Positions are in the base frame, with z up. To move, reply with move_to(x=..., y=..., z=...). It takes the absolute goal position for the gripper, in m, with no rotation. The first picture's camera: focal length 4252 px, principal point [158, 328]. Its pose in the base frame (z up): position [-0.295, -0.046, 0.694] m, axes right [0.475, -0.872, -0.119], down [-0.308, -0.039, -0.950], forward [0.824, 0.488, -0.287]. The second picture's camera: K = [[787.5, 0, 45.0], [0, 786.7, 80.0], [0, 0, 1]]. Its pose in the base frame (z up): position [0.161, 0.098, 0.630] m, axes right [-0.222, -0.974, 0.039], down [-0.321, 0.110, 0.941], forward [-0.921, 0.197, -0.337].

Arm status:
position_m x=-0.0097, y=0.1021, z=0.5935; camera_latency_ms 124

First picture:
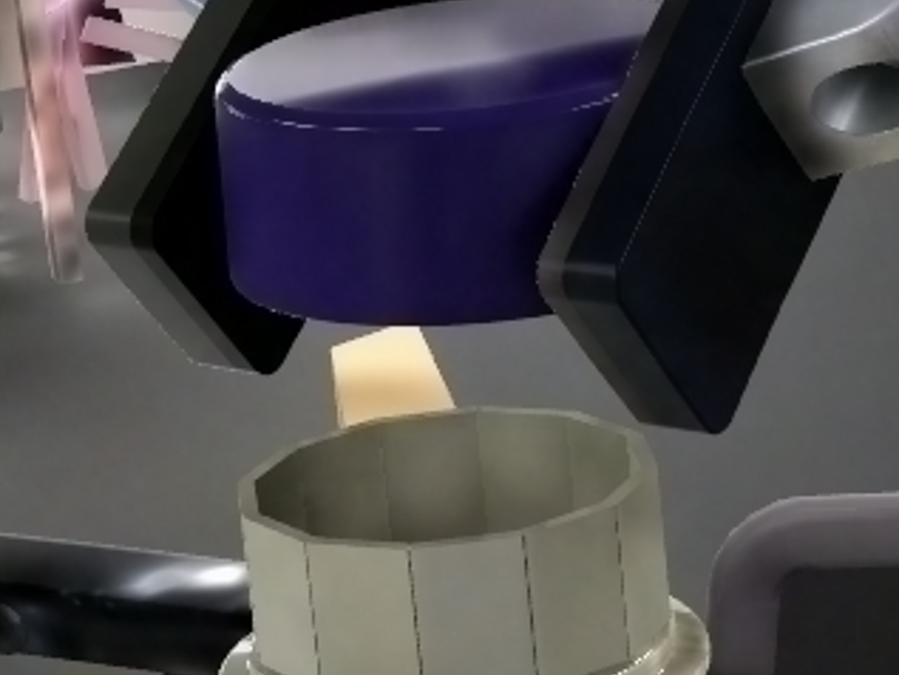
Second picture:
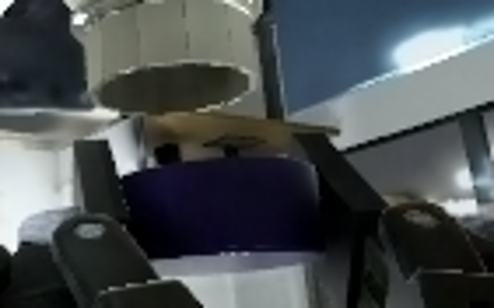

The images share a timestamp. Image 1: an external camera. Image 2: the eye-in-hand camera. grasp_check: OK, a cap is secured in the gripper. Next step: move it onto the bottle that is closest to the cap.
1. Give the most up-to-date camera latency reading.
124 ms

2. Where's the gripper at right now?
x=-0.0097, y=0.1021, z=0.5935
